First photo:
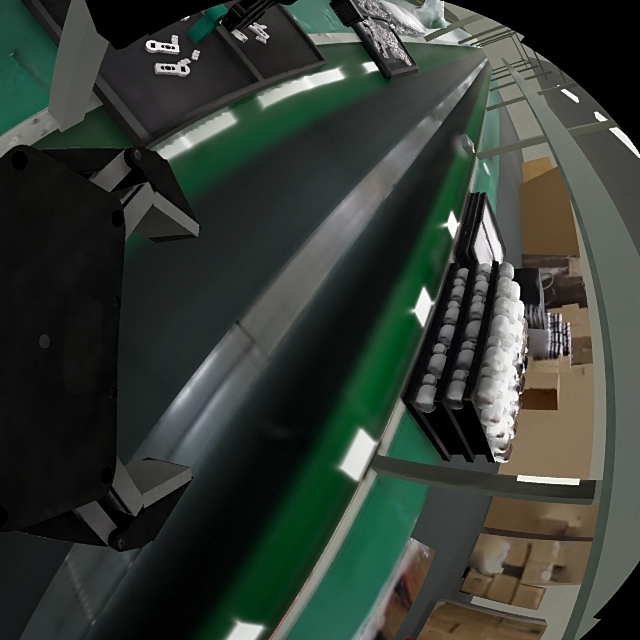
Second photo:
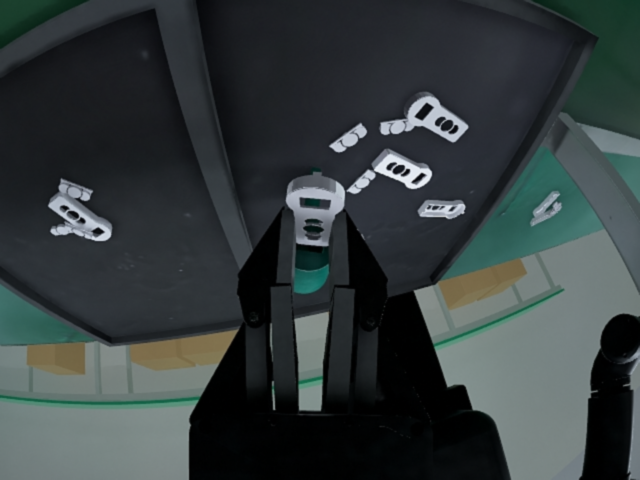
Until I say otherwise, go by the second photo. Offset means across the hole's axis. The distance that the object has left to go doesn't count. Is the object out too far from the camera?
Yes
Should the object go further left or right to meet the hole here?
left
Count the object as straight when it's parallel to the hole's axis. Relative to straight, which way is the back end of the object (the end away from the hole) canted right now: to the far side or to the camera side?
Camera side
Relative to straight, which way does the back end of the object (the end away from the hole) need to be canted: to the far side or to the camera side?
Far side
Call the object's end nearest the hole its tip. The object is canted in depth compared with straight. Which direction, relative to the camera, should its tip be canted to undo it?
Toward the camera
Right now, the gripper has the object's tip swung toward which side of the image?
Right
